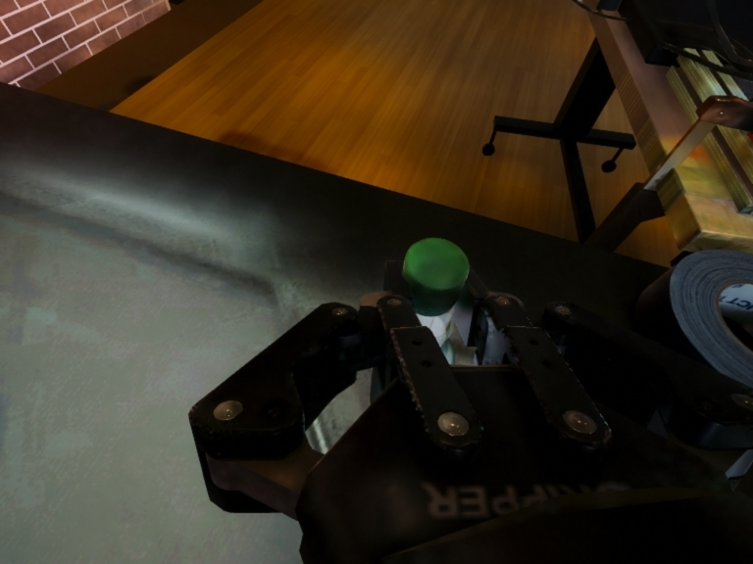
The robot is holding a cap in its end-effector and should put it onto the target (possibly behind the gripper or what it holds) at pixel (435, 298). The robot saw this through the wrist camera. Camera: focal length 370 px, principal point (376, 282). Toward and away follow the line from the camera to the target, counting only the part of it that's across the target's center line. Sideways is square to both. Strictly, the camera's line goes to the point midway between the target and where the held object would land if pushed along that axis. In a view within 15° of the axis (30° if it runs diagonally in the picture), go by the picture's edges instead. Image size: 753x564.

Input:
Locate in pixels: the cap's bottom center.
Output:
(428, 291)
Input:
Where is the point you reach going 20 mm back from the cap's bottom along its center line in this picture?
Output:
(436, 265)
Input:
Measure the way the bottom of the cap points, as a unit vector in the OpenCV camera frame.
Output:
[-0.04, 0.53, 0.85]
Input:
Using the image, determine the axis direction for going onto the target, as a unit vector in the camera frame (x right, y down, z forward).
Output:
[-0.05, 0.55, 0.83]
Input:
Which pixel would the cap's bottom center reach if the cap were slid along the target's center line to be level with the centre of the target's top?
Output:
(426, 295)
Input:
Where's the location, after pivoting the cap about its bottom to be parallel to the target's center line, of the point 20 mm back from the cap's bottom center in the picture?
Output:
(436, 264)
